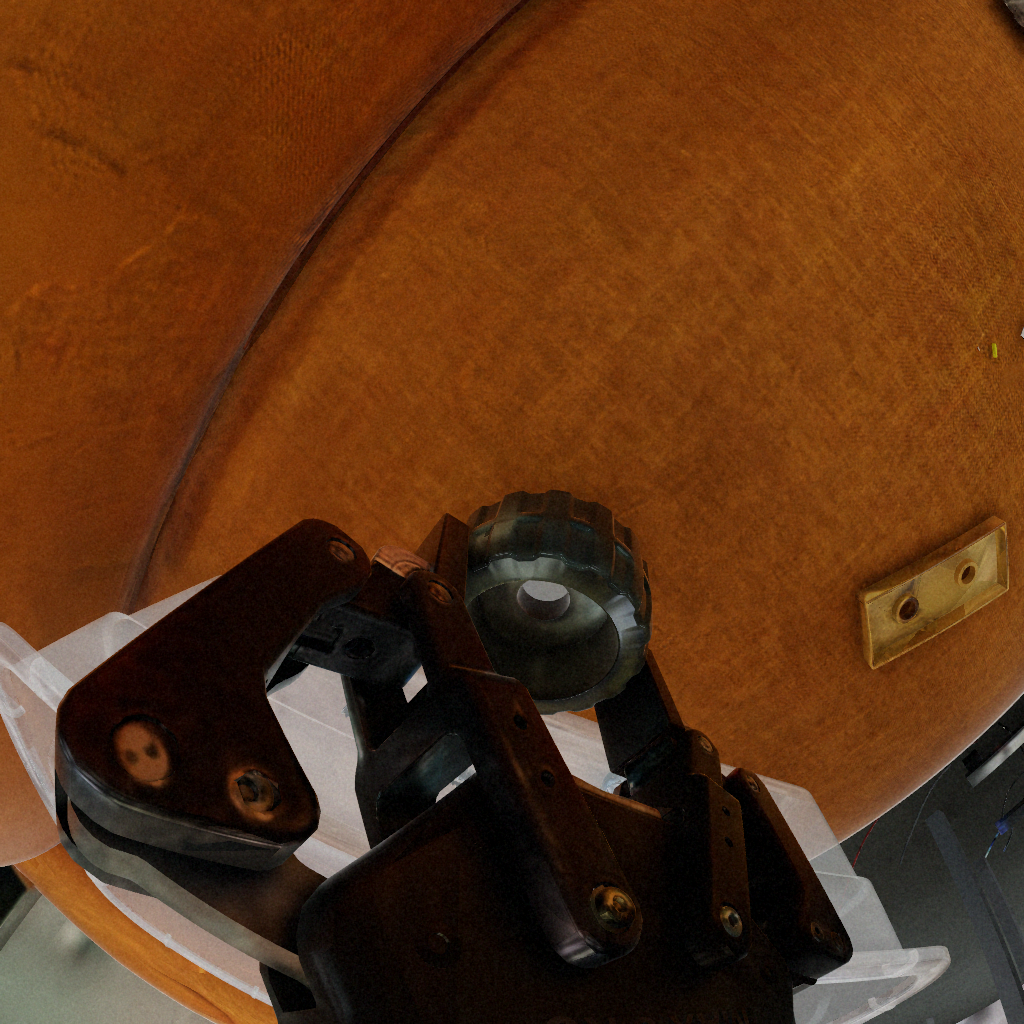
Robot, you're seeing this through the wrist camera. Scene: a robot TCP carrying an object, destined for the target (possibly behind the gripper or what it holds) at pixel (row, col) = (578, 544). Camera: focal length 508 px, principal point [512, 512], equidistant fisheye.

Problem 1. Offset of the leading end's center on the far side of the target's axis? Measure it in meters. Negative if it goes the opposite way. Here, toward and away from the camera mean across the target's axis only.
-0.003
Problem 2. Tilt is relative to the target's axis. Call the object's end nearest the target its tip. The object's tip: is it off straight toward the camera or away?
Toward, by 8°.
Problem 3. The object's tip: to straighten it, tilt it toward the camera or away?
Away, by 8°.
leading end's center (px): [546, 579]
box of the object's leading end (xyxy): [447, 487, 647, 652]
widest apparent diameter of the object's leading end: 200 px
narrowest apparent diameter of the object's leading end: 163 px
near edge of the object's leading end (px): [559, 488]
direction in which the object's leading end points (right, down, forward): [0.14, -0.47, 0.87]
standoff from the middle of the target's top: 0.006 m
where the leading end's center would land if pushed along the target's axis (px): [547, 570]
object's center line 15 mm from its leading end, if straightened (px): [542, 604]
